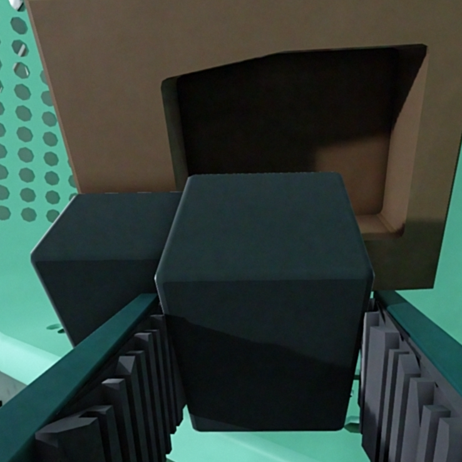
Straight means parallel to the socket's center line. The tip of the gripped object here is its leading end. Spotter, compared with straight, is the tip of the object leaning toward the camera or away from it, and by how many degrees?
Toward the camera, 11°

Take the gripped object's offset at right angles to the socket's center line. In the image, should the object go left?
No

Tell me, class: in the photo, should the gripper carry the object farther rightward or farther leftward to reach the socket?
It should carry it farther rightward.

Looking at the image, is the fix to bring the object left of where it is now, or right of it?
The fix is to bring it right.

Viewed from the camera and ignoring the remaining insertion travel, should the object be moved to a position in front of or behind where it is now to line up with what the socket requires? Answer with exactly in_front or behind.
in_front

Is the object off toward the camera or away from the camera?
away from the camera

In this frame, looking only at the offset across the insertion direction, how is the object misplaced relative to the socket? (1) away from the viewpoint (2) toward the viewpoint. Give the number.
1
